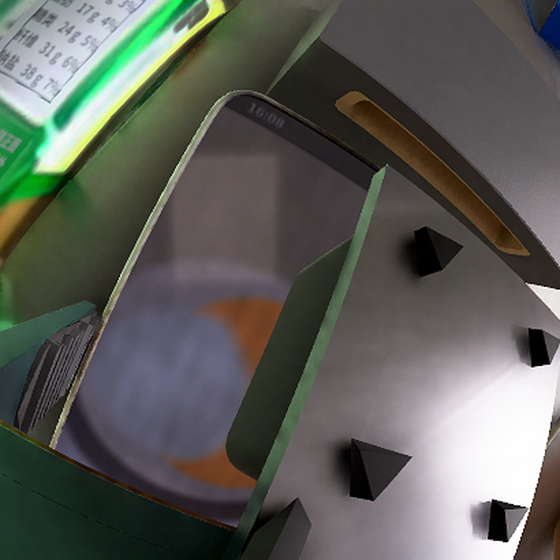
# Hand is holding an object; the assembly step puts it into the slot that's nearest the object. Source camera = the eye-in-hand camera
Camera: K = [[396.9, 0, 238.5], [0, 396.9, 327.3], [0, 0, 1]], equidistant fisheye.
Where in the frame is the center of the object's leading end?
(347, 148)
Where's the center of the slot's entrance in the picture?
(446, 182)
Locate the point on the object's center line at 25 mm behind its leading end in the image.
(305, 220)
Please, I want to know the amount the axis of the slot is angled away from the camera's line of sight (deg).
64°
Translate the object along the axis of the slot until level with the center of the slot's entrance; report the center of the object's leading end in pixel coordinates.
(364, 116)
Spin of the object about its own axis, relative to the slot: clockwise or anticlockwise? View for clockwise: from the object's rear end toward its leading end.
anticlockwise
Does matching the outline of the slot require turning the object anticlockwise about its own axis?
no
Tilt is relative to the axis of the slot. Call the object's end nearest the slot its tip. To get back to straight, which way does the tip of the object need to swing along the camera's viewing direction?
Away from the camera
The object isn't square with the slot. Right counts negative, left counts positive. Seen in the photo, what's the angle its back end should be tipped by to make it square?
-2°
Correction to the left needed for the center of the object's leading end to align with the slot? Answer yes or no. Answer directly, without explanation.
no
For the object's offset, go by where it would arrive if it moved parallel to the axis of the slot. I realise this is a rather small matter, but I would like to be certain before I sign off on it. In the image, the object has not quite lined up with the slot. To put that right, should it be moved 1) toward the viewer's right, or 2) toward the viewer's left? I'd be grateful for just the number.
1
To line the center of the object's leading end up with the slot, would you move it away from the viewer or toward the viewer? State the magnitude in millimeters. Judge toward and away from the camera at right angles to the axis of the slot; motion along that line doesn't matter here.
away, 14.3 mm
